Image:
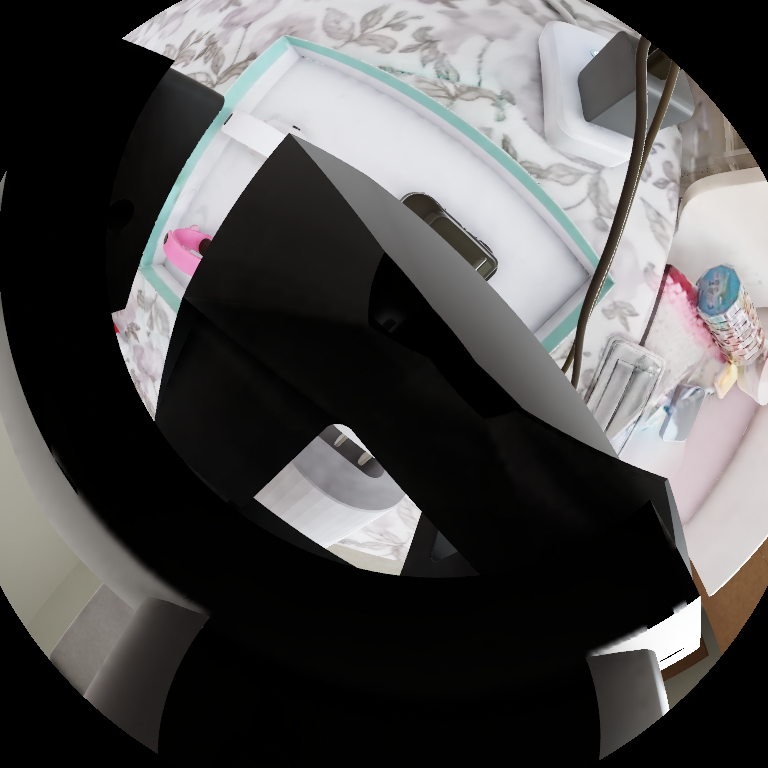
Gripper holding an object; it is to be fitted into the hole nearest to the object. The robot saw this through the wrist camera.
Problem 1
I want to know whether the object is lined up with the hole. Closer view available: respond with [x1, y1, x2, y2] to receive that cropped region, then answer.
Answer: [200, 340, 430, 570]
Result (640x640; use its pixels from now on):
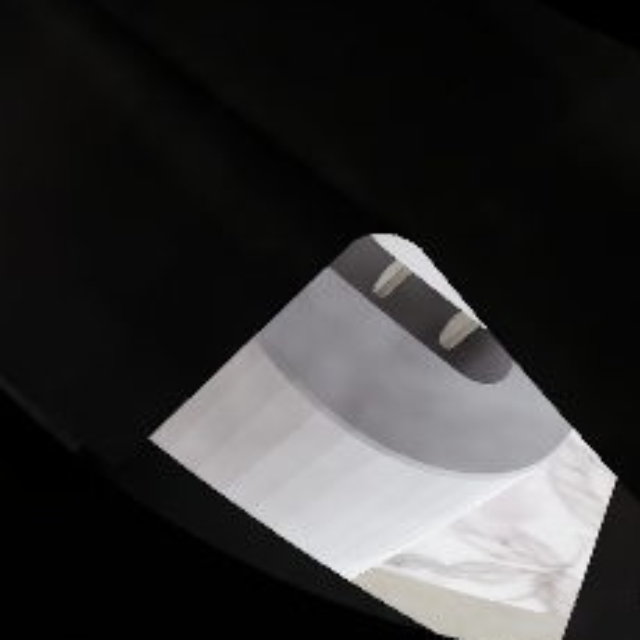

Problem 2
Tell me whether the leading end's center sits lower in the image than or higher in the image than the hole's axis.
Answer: Lower

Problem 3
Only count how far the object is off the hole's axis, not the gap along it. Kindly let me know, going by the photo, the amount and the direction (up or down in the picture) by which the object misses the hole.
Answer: Down, 5.4 mm

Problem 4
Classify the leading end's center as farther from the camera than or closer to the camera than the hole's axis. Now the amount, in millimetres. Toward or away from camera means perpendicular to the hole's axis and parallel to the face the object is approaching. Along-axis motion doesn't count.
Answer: Closer, 14.8 mm

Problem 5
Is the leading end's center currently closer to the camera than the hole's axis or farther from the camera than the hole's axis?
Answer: Closer

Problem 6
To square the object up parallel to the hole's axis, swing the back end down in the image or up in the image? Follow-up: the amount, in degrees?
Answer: 0°

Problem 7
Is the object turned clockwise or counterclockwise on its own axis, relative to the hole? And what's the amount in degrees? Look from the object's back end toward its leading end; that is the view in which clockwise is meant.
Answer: Counterclockwise, 2°

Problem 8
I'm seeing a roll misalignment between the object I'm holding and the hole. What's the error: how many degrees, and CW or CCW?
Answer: 2° CCW
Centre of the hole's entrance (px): [417, 263]
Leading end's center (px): [410, 316]
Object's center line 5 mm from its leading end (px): [430, 298]
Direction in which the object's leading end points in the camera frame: [-0.66, 0.65, 0.38]
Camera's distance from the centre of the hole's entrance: 14.0 cm
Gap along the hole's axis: 2.8 mm
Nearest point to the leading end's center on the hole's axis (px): [427, 254]
